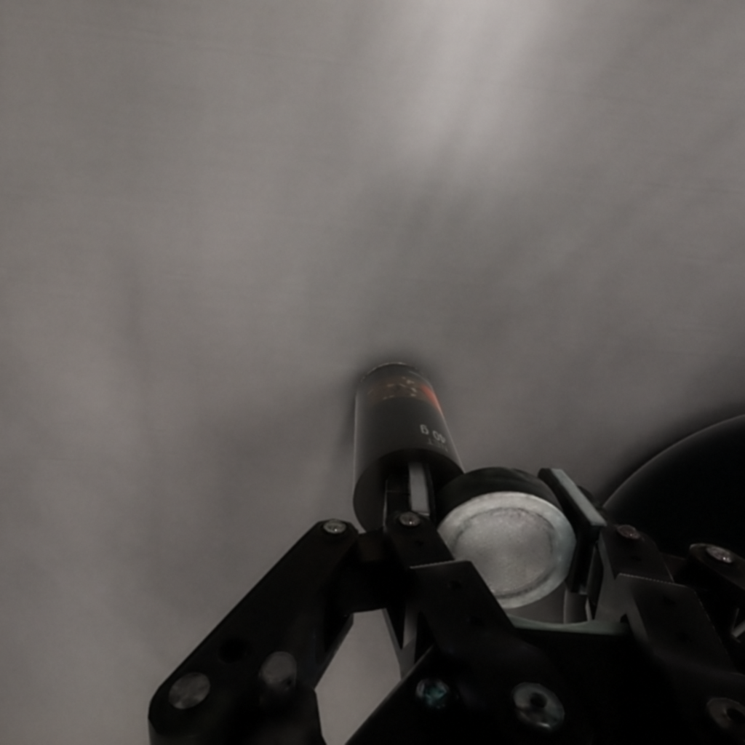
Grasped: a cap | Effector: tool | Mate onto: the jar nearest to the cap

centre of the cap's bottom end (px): (492, 524)
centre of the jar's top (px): (412, 500)
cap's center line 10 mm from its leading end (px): (499, 547)
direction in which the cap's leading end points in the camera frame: [0.02, -0.37, 0.93]
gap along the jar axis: 18 mm
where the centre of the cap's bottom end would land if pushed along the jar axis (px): (477, 489)
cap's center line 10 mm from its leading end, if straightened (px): (501, 546)
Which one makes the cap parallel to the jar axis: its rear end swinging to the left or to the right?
right
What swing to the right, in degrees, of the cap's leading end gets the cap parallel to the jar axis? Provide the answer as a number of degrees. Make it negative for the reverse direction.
-3
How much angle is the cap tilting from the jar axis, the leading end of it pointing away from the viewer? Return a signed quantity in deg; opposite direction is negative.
-1
